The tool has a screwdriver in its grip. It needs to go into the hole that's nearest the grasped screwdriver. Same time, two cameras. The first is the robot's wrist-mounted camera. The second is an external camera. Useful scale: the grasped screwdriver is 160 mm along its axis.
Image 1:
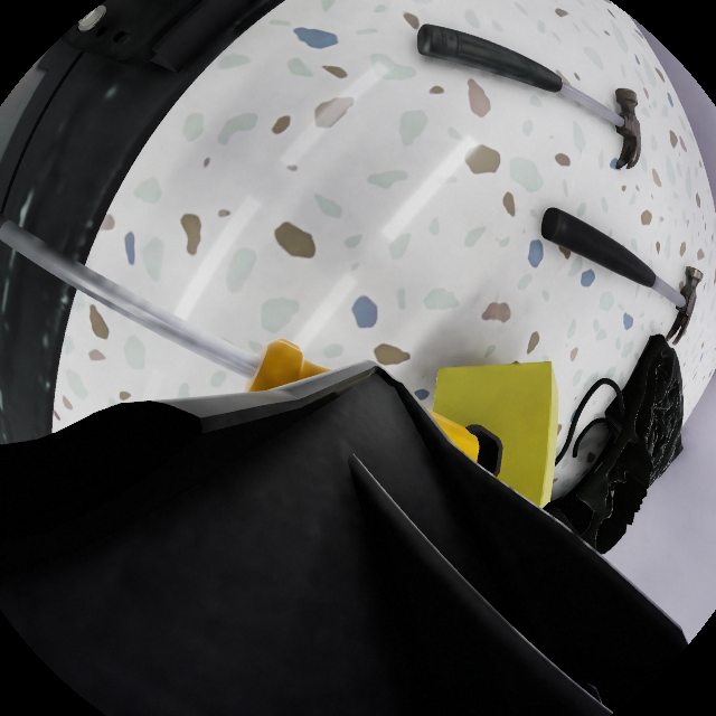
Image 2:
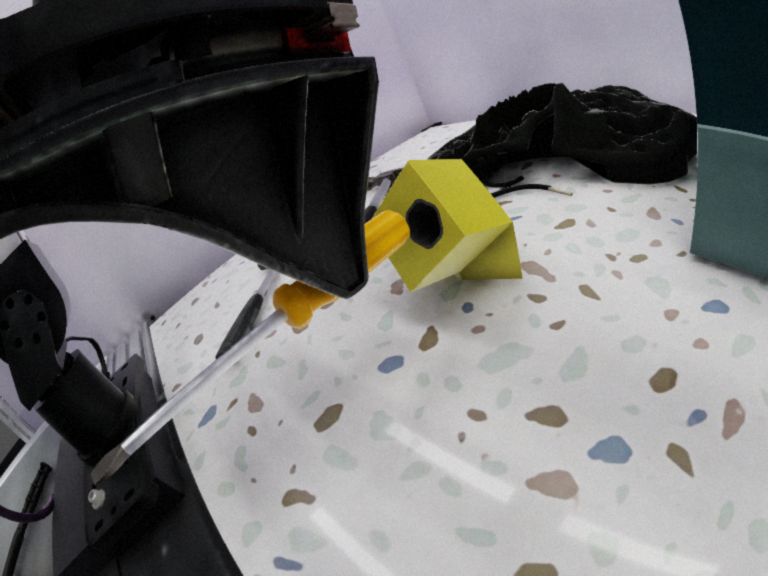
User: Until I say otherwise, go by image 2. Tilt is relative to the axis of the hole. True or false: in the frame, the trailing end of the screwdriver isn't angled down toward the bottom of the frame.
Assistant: False

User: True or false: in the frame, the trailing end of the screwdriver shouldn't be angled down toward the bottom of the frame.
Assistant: True

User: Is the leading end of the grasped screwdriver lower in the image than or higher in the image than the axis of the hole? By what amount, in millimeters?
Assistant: 2.0 mm higher

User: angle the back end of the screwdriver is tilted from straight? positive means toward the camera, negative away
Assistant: +3°

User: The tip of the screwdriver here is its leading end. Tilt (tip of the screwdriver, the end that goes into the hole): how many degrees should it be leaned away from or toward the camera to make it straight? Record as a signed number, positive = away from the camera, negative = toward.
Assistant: -3°

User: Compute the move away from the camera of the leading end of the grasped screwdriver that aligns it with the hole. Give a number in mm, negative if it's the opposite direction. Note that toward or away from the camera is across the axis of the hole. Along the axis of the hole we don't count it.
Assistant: -0.5
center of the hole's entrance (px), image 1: (471, 457)
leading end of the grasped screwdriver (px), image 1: (459, 455)
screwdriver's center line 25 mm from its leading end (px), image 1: (405, 433)
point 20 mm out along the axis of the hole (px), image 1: (451, 452)
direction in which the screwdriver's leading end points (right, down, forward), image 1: [0.80, 0.43, 0.43]
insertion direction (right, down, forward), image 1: [0.63, 0.36, 0.68]
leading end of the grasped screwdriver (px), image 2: (396, 225)
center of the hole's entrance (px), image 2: (423, 223)
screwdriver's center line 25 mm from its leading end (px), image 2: (361, 252)
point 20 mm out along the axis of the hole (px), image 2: (394, 230)
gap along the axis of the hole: 17.7 mm
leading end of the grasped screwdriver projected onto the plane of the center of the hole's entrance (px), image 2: (422, 220)
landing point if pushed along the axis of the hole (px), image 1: (475, 459)

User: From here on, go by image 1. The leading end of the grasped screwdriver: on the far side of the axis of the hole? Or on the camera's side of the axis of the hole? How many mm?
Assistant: 2.0 mm to the camera's side

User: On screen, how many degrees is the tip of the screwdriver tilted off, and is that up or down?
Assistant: 4°, down

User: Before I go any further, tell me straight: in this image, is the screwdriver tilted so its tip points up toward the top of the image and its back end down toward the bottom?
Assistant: No
